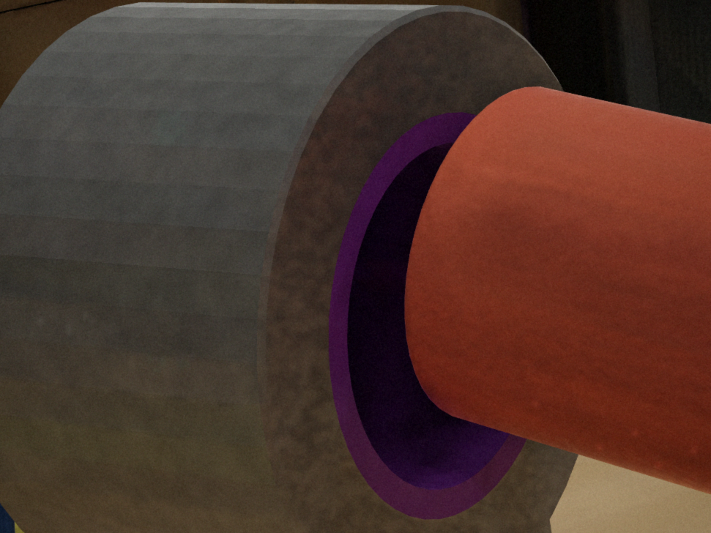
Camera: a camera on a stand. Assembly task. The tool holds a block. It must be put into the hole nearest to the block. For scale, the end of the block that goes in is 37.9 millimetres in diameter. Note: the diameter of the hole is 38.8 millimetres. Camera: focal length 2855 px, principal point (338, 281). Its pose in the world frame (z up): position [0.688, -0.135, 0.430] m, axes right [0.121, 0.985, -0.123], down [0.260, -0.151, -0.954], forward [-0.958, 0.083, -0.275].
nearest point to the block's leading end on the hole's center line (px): (488, 319)
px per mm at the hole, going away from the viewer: 5.0
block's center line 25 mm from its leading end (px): (700, 305)
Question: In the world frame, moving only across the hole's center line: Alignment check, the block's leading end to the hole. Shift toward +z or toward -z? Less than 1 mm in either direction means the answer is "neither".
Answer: -z
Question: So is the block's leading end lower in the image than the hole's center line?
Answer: no
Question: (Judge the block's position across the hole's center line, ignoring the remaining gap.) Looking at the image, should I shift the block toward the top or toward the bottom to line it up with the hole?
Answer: Shift it toward the bottom of the image.
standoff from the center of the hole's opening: 5.0 mm
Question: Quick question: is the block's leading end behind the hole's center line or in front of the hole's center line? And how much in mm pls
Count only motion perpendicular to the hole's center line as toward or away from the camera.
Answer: behind, 1.5 mm
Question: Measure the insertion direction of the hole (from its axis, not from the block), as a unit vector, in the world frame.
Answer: [-0.68, -0.74, 0.00]
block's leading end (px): (500, 253)
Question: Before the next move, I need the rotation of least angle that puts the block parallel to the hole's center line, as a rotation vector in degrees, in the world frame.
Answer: [7, -6, 1]
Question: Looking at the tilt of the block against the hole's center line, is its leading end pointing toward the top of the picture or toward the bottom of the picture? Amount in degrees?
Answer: up, 9°
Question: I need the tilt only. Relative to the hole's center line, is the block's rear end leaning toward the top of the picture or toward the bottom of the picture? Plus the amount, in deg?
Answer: down, 9°
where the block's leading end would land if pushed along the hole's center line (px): (463, 250)
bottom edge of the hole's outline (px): (436, 492)
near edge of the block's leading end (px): (408, 244)
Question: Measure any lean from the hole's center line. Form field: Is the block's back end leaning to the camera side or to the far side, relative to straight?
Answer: The back end leans 2° to the far side.
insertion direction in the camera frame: [-0.81, -0.06, 0.59]
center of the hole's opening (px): (450, 316)
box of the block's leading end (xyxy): [401, 85, 591, 417]
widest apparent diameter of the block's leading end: 341 px
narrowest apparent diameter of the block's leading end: 174 px
